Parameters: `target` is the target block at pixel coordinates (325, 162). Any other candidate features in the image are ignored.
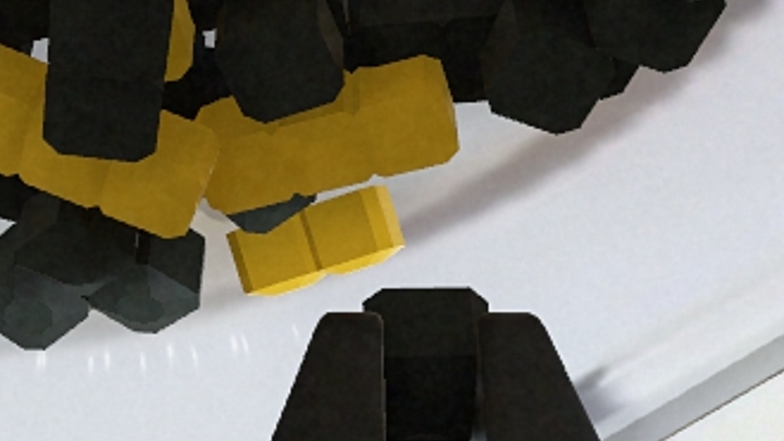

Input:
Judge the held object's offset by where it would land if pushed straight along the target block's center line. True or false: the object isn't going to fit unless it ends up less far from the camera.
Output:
False
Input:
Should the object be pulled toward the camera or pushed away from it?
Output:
pushed
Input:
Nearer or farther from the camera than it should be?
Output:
nearer
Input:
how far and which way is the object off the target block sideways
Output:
6.6 mm right
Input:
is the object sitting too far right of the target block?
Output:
yes
